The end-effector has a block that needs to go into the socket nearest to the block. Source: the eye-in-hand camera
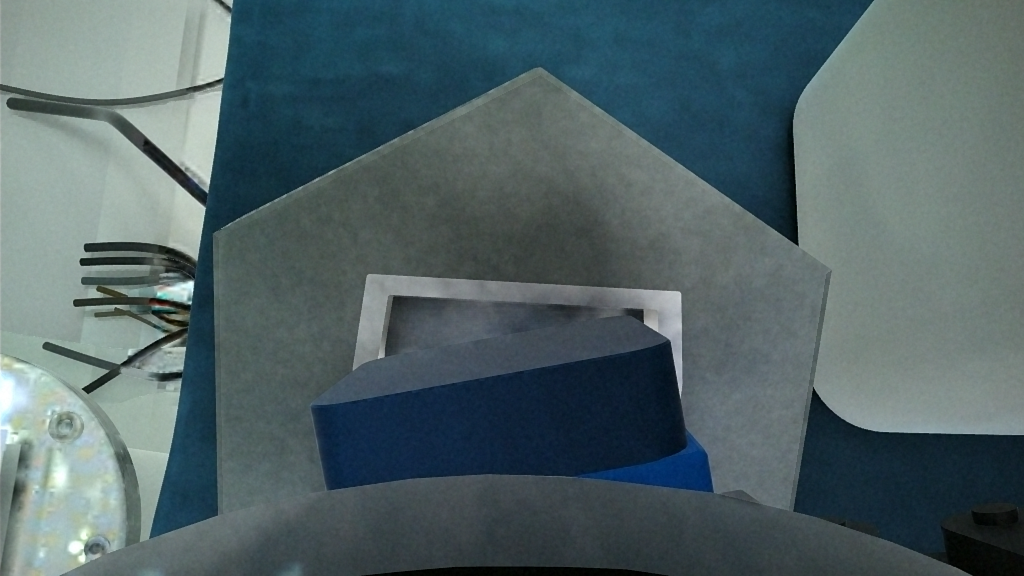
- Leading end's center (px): (519, 456)
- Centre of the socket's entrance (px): (515, 420)
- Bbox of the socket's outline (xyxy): [370, 294, 668, 535]
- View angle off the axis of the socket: 23°
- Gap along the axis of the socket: 10.3 mm
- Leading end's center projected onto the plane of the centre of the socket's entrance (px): (517, 437)

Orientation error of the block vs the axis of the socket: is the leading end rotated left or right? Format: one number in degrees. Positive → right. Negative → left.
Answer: 1

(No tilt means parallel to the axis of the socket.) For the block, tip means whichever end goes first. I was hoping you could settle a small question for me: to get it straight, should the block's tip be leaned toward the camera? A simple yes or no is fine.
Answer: Yes

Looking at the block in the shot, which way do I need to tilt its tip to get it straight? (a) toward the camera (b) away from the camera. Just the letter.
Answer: a

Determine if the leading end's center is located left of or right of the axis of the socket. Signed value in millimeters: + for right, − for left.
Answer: 0.1

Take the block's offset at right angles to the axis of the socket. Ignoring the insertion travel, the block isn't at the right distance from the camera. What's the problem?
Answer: It's too far from the camera.

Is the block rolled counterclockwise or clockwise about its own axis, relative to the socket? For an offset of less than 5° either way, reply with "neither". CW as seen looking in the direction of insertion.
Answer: Counterclockwise

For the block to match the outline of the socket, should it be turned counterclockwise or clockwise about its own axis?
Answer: Clockwise
